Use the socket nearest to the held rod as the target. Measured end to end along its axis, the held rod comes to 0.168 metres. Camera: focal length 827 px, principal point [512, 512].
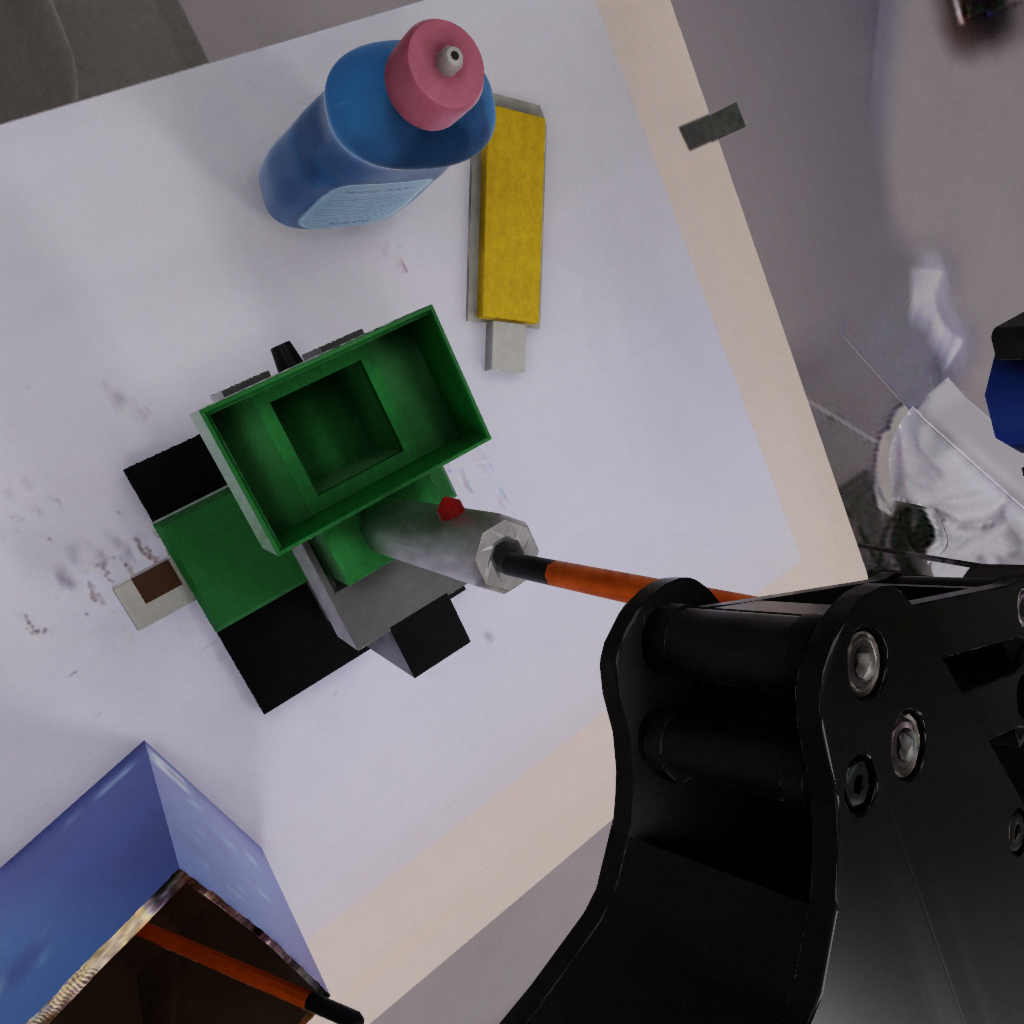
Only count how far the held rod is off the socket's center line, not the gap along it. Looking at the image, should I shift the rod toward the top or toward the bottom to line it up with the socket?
Shift it toward the top of the image.
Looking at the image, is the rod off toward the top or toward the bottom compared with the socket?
It's off toward the bottom of the image.
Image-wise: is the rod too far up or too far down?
Too far down
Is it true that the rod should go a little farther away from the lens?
Yes
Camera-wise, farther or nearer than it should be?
Nearer
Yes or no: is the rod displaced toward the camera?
Yes
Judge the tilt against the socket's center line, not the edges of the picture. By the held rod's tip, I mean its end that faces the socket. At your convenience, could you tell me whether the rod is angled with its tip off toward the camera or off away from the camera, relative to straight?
Toward
